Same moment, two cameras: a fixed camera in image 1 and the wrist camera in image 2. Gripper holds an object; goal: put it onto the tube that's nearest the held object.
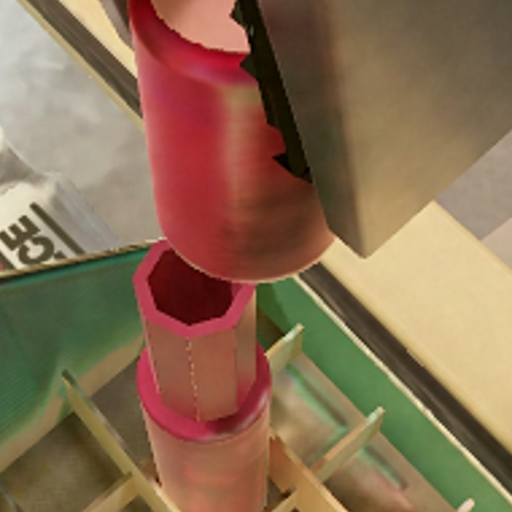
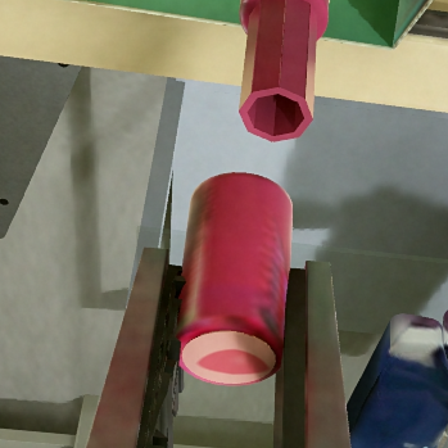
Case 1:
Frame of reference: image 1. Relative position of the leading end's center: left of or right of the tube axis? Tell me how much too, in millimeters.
Right, 5.9 mm
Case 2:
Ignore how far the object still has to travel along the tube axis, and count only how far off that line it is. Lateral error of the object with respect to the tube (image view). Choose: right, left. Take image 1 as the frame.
Right
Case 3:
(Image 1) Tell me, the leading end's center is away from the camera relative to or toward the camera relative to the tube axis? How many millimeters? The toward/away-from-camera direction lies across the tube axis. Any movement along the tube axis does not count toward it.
Toward, 1.0 mm
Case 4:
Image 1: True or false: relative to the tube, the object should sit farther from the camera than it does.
True
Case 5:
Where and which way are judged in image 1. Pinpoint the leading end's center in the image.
[249, 201]
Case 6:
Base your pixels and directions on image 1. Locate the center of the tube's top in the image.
[193, 282]
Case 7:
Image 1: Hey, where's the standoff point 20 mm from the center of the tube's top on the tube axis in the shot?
[182, 186]
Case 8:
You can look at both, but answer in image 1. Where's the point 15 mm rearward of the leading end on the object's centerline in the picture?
[249, 104]
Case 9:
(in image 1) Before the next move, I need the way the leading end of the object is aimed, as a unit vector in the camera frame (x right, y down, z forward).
[0.19, 0.53, 0.83]
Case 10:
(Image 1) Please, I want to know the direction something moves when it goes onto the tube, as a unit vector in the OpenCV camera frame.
[0.20, 0.51, 0.84]
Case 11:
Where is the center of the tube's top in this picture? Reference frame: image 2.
[276, 115]
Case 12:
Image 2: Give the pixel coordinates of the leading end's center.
[241, 205]
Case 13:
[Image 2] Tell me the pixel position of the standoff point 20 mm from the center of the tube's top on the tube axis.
[269, 199]
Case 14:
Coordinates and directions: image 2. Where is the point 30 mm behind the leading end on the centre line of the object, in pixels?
[228, 357]
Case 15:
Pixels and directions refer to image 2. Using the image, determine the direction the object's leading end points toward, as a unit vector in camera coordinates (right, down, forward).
[0.02, -0.78, 0.62]
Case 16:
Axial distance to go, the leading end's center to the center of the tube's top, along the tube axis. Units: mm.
18.3 mm
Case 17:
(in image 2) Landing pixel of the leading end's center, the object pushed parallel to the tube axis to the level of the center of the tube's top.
[249, 129]
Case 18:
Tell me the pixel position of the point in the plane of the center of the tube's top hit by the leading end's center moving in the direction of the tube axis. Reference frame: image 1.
[250, 288]
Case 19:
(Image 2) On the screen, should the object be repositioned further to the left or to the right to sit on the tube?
It should be repositioned further to the right.
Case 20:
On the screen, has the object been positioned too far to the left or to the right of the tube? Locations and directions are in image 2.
It has been positioned too far to the left.
